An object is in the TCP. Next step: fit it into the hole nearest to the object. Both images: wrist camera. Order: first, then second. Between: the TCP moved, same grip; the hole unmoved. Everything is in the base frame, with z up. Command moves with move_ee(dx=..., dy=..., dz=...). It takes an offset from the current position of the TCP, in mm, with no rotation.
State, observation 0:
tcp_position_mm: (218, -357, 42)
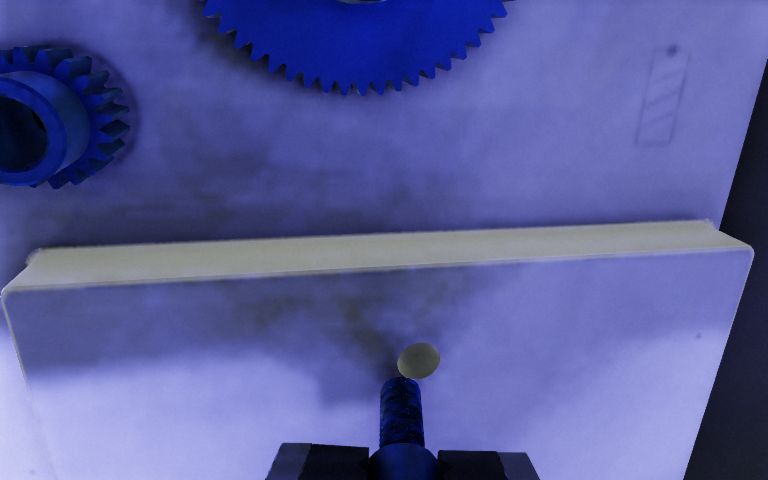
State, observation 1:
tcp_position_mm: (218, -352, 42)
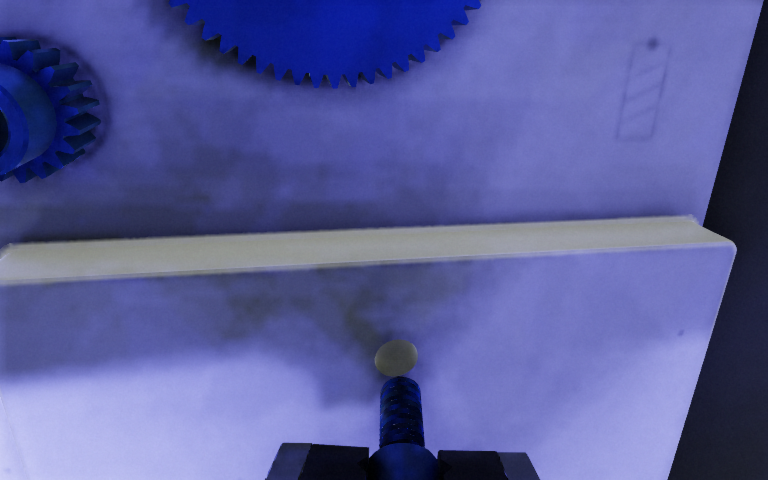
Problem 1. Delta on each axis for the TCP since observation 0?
(0, 5, 0)
